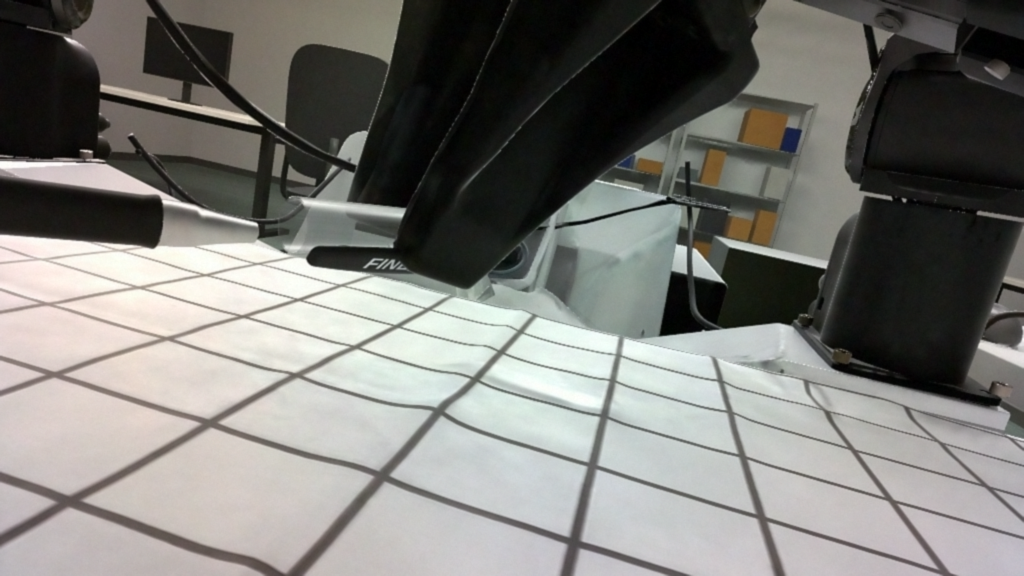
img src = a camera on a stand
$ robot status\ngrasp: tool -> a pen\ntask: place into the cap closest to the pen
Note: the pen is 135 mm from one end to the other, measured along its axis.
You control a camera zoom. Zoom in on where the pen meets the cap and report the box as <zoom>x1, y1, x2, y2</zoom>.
<zoom>50, 110, 330, 390</zoom>
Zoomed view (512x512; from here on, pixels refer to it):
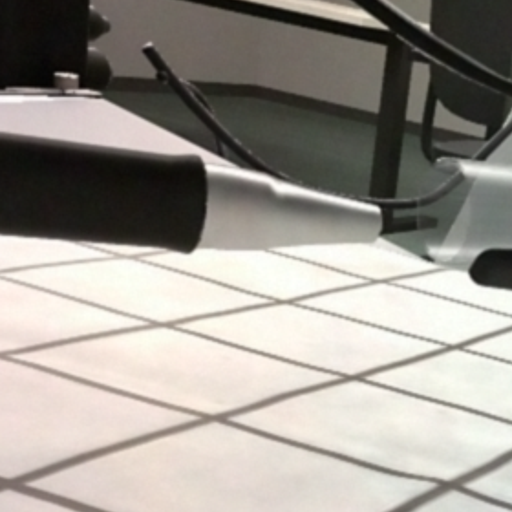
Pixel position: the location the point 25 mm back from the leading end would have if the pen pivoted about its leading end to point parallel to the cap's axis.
(71, 207)
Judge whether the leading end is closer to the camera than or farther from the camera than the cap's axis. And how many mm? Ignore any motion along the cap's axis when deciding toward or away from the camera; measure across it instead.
farther, 7.9 mm
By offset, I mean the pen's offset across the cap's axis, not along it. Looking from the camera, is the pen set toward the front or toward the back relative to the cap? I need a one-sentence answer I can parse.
It is set toward the back.
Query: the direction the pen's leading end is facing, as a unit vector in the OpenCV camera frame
[0.77, 0.05, 0.64]
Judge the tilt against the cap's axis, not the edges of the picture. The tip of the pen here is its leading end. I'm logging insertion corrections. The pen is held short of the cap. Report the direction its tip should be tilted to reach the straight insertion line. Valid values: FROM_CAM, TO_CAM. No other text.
FROM_CAM
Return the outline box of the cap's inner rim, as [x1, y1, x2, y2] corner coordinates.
[418, 162, 470, 259]
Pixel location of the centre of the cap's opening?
(443, 210)
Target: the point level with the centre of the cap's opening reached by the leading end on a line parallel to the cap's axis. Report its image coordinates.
(400, 225)
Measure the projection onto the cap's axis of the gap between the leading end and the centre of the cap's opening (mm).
2.2 mm
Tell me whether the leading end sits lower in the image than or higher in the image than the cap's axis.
lower
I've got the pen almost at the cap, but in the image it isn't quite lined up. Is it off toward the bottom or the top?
bottom
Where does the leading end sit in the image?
(377, 224)
